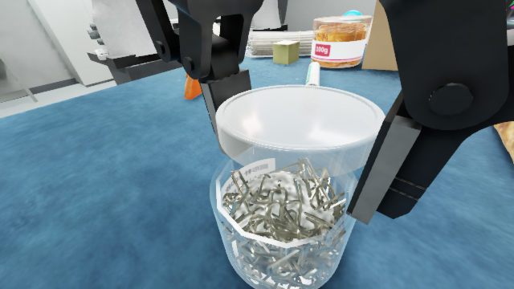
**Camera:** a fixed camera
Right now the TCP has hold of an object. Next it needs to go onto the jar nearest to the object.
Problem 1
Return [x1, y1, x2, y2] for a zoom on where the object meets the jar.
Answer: [170, 20, 420, 270]
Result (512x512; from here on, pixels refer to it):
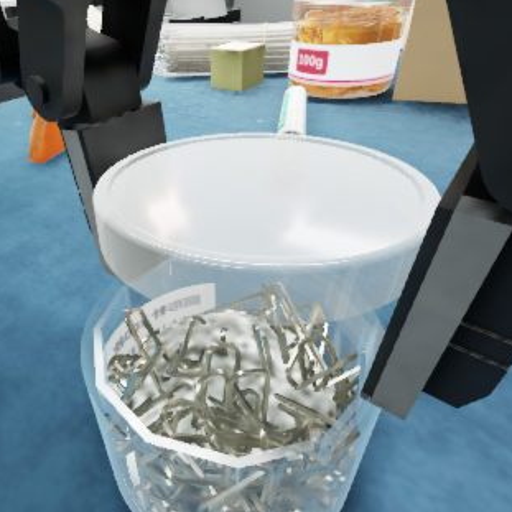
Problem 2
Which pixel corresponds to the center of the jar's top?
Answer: (228, 327)
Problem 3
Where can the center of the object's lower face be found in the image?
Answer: (253, 221)
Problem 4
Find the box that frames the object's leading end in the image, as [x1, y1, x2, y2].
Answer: [100, 168, 426, 326]
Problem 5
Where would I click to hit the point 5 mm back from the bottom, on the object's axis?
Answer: (254, 197)
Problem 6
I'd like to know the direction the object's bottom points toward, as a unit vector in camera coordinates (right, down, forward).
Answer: [0.04, 0.84, 0.53]
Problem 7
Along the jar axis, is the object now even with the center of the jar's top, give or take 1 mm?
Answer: No
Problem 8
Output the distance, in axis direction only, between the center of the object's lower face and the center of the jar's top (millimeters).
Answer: 14.9 mm
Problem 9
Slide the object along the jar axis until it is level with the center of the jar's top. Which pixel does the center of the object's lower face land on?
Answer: (250, 283)
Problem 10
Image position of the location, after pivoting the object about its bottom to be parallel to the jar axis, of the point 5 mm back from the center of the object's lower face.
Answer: (254, 198)
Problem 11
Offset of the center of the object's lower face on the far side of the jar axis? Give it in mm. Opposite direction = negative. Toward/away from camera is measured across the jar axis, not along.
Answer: 13.2
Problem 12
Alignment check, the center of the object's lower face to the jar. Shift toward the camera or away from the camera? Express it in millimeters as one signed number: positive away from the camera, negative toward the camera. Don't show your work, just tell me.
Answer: -13.2
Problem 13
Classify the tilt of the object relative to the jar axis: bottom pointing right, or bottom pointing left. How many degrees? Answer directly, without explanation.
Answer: Left, 1 deg
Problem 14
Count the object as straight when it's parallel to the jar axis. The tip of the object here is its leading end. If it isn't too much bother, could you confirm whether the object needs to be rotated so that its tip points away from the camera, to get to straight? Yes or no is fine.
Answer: Yes
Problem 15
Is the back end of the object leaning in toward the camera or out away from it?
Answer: away
